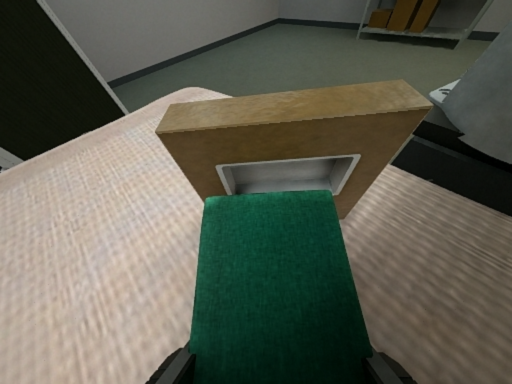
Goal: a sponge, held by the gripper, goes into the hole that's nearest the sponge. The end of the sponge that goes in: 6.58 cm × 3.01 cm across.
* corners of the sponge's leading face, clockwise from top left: x=205, y=195, x=329, y=186, x=317, y=209, x=221, y=215
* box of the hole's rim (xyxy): [220, 156, 354, 200]
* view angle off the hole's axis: 52°
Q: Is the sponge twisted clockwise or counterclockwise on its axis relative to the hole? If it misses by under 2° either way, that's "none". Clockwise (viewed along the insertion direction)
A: none
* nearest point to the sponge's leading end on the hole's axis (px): x=286, y=198
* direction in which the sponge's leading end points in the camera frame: [-0.02, -0.88, 0.48]
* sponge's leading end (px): x=267, y=203
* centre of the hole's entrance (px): x=284, y=181
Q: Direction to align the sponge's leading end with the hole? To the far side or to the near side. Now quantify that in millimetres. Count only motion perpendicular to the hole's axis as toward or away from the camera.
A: 4.0 mm to the near side
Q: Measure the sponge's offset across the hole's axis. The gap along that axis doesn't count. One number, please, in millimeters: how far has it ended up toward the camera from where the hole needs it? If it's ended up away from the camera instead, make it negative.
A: -4.0 mm
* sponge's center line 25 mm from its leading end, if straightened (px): x=269, y=245
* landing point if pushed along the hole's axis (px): x=266, y=187
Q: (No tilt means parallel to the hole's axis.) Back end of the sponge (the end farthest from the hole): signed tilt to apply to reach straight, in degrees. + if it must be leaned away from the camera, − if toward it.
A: -6°
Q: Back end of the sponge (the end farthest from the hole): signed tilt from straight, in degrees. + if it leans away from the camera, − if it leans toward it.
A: 6°
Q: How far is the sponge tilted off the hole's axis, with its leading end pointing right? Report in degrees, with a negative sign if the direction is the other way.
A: 0
